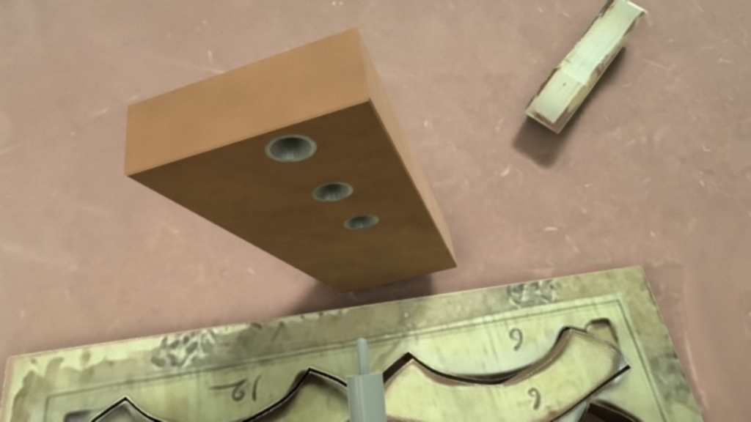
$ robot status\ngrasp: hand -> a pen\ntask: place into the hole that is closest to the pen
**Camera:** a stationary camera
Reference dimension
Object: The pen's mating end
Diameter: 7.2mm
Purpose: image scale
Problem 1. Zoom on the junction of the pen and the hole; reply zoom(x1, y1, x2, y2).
zoom(170, 72, 520, 422)
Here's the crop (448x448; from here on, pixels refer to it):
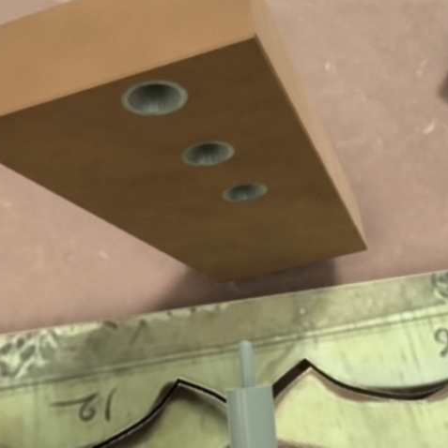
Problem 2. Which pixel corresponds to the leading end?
(244, 340)
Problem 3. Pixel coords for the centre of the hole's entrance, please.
(207, 153)
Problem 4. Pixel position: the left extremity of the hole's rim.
(185, 156)
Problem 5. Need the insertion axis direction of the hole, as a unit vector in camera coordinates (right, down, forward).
[-0.16, -0.91, 0.39]
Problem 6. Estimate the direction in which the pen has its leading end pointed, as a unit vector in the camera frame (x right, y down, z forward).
[-0.09, -0.96, 0.25]
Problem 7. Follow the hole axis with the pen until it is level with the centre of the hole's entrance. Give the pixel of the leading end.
(217, 147)
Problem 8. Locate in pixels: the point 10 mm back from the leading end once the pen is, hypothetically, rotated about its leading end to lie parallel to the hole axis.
(254, 406)
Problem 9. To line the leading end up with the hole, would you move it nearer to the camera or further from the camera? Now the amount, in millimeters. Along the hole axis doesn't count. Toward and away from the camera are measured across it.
2.0 mm further
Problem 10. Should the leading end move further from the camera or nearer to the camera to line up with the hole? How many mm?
2.0 mm further
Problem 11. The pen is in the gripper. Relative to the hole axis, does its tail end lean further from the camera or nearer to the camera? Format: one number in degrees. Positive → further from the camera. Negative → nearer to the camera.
9
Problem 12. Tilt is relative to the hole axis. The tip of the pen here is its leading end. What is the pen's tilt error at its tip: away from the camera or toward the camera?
The tip is off by 9° toward the camera.
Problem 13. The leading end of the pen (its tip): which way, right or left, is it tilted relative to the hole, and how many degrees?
Right, 3°
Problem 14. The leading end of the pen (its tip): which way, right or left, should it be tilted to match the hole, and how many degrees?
Left, 3°
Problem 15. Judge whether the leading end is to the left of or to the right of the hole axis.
right
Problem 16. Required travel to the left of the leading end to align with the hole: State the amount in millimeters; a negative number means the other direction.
1.9
